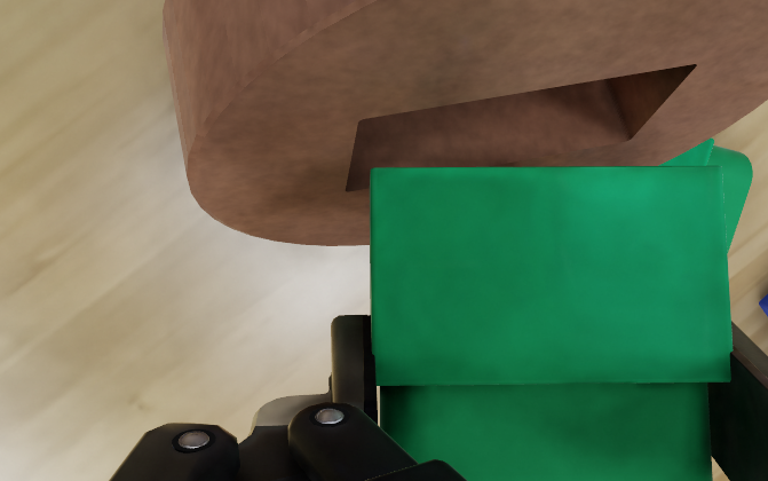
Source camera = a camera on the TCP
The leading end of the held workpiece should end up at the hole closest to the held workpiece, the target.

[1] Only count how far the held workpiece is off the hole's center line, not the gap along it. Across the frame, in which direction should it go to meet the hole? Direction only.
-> left

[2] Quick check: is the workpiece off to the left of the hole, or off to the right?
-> It's off to the right.

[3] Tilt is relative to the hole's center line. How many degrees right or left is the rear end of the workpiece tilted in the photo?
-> 15° left.

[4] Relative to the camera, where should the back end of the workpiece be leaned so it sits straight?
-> Toward the camera
